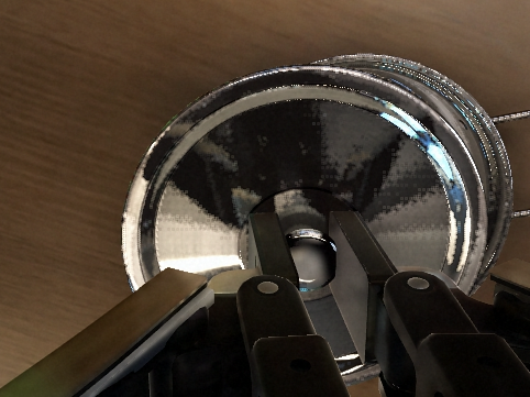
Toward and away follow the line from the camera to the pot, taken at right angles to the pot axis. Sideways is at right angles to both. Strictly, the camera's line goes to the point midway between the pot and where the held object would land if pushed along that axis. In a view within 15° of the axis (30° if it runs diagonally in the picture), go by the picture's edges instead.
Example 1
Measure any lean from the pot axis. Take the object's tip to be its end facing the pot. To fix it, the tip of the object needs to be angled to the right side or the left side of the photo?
It needs to be angled to the left side.
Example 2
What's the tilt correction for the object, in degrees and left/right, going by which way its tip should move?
4° left
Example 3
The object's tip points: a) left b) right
b
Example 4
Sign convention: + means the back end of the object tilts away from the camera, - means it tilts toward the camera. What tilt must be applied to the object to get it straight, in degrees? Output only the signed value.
-5
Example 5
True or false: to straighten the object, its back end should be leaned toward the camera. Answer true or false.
true
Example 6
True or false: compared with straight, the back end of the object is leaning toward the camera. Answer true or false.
false
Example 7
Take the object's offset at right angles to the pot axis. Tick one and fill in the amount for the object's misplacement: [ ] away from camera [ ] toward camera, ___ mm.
Toward camera, 13 mm
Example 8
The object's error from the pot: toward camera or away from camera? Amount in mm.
Toward camera, 13 mm.
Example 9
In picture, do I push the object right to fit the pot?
Yes
